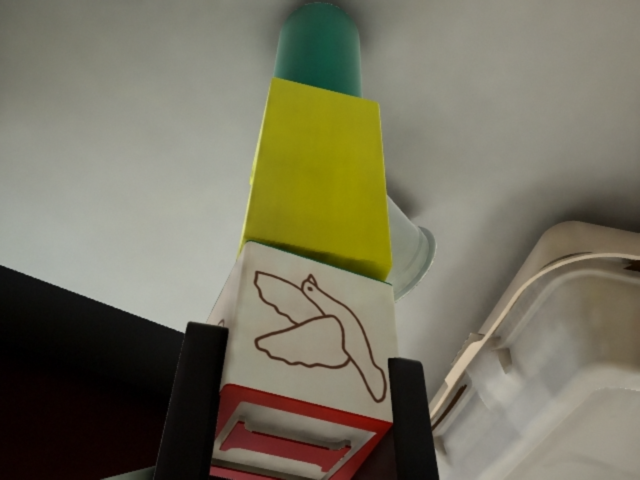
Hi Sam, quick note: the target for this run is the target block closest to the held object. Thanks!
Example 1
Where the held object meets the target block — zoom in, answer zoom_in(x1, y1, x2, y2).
zoom_in(110, 120, 470, 480)
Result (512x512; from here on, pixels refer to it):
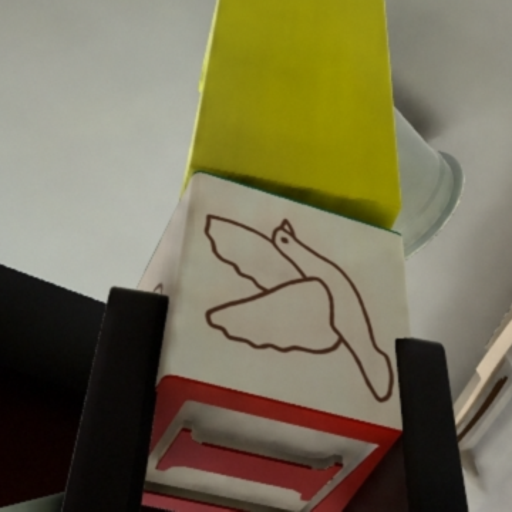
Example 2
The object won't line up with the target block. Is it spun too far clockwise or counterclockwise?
It's spun 9° too far clockwise.
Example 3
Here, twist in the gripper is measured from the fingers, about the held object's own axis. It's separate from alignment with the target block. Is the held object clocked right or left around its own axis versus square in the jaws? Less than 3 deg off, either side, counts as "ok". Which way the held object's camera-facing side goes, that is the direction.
Right
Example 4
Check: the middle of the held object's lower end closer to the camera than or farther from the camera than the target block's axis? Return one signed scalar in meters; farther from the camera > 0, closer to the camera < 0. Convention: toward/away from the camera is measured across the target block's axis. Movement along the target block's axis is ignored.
-0.0004
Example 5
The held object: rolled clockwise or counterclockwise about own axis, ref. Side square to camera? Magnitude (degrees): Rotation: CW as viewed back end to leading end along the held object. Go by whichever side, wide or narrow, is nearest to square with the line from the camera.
Clockwise, 20 deg
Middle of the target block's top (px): [274, 256]
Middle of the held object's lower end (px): [261, 268]
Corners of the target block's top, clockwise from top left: [189, 165], [405, 207], [343, 331], [158, 300]
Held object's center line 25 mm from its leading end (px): [251, 430]
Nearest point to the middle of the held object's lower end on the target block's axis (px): [273, 270]
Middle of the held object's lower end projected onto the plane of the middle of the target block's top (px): [262, 254]
